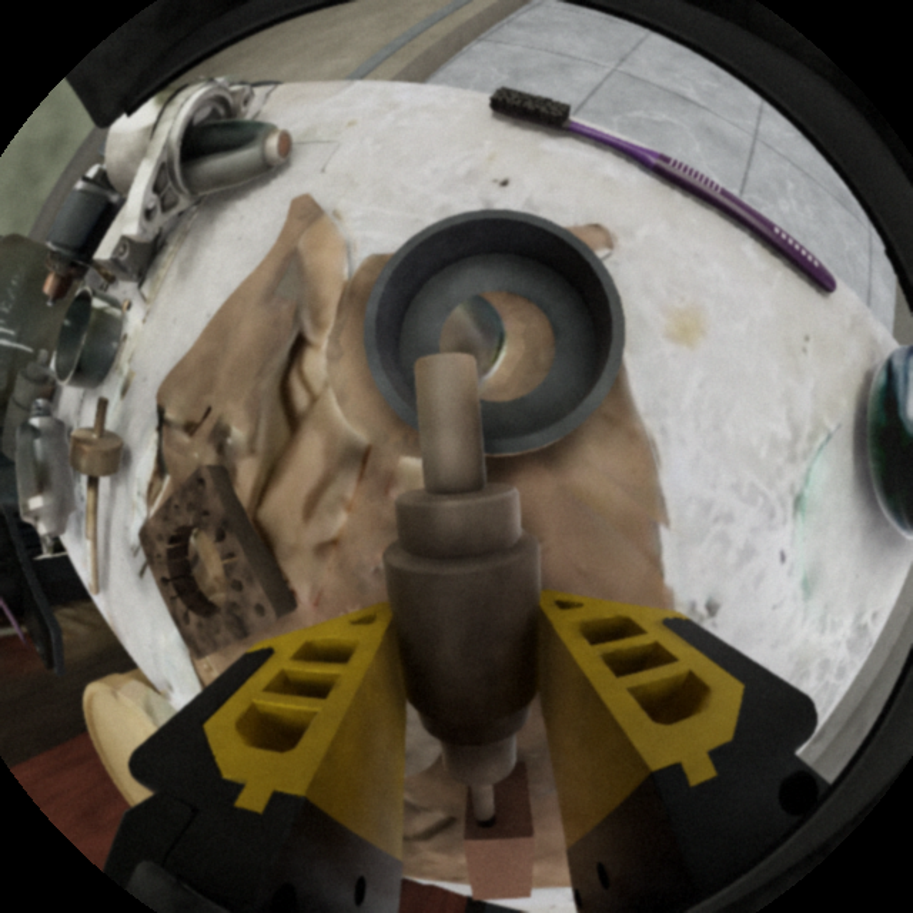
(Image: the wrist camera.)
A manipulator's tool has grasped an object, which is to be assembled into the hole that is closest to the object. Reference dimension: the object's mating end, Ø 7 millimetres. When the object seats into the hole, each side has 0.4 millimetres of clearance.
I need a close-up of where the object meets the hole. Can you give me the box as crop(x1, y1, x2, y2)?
crop(400, 700, 550, 850)
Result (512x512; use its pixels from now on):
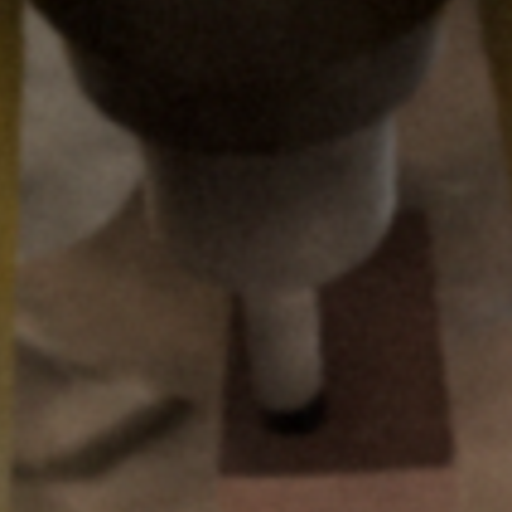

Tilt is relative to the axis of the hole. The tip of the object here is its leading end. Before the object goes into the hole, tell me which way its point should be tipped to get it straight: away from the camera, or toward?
Toward

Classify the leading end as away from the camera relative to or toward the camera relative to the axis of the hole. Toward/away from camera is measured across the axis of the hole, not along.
away

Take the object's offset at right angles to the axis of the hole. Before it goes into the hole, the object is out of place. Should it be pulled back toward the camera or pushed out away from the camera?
Pulled back

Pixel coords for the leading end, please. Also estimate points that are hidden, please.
[287, 387]

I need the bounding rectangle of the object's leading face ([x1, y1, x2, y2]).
[254, 363, 320, 413]

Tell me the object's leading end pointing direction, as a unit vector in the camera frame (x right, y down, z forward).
[0.08, 1.00, 0.05]

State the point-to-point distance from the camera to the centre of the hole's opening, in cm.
15.2 cm

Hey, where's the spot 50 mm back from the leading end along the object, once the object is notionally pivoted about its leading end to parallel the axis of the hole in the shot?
[256, 46]

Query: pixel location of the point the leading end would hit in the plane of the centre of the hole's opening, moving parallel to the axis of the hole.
[288, 396]

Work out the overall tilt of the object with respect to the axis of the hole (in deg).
5.2°
